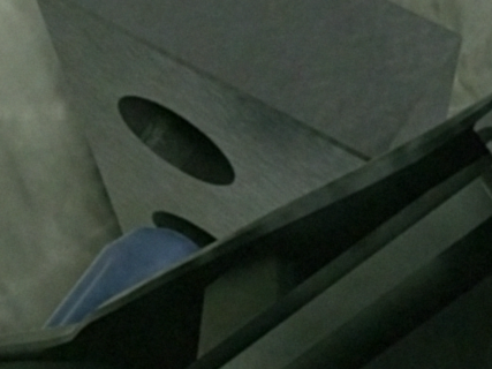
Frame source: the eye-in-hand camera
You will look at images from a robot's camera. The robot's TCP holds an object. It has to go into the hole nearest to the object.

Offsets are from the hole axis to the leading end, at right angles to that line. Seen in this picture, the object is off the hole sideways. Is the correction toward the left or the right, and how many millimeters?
Toward the left, 11.3 mm
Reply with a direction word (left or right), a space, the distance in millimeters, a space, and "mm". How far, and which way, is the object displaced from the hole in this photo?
right 11.3 mm
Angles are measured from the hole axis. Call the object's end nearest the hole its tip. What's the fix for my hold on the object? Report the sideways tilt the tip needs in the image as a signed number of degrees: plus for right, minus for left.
-2°
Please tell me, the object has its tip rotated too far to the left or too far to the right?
Too far to the right.
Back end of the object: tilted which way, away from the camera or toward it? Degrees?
Toward the camera, 2°
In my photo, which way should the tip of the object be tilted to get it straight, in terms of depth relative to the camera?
Toward the camera
